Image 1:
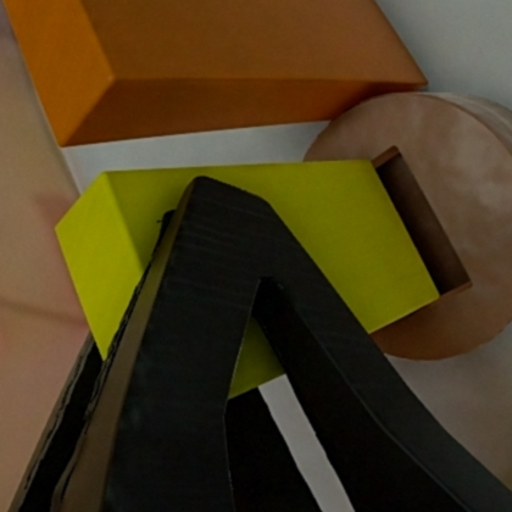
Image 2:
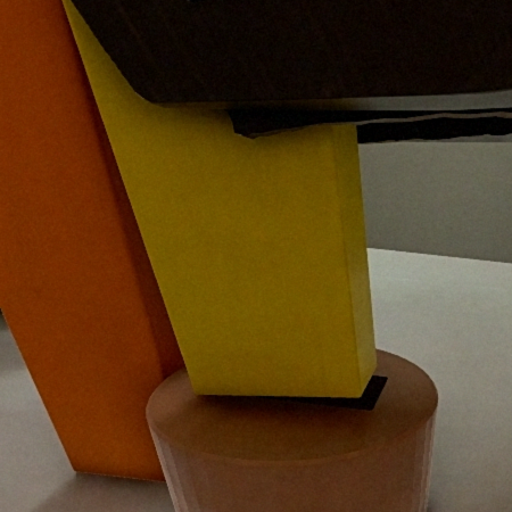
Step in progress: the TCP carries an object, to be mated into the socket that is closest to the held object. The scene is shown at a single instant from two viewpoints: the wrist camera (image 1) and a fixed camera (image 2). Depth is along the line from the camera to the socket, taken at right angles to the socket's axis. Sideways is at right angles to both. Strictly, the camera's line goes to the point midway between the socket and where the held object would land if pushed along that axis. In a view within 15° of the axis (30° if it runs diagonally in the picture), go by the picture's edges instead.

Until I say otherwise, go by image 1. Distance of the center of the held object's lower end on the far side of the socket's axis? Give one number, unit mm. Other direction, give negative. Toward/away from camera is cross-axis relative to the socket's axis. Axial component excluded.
4.6
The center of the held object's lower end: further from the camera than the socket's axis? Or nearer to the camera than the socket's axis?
Further
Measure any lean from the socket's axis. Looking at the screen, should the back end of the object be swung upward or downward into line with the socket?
downward
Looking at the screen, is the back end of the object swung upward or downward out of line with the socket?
upward
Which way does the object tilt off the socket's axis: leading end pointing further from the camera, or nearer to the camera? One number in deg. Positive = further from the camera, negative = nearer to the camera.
-1
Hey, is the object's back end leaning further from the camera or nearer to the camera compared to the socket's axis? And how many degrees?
1° further
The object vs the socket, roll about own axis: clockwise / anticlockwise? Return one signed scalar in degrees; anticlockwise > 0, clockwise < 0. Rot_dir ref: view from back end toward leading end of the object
1
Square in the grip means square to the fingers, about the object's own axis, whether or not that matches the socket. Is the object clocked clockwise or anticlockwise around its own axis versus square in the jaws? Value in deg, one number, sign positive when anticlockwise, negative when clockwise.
-6
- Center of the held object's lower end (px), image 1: [377, 243]
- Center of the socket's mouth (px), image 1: [403, 233]
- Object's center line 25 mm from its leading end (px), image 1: [296, 264]
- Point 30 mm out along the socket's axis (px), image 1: [318, 273]
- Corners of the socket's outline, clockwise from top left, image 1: [336, 184], [395, 143], [474, 286], [408, 317]
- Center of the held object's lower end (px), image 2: [292, 380]
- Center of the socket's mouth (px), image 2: [306, 383]
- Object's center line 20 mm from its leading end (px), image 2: [270, 266]
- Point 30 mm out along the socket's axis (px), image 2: [292, 215]
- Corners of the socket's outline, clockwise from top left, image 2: [209, 391], [251, 361], [388, 377], [372, 410]
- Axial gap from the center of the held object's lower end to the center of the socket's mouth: 2.7 mm
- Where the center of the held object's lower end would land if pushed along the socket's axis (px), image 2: [294, 393]
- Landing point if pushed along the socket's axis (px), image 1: [383, 240]
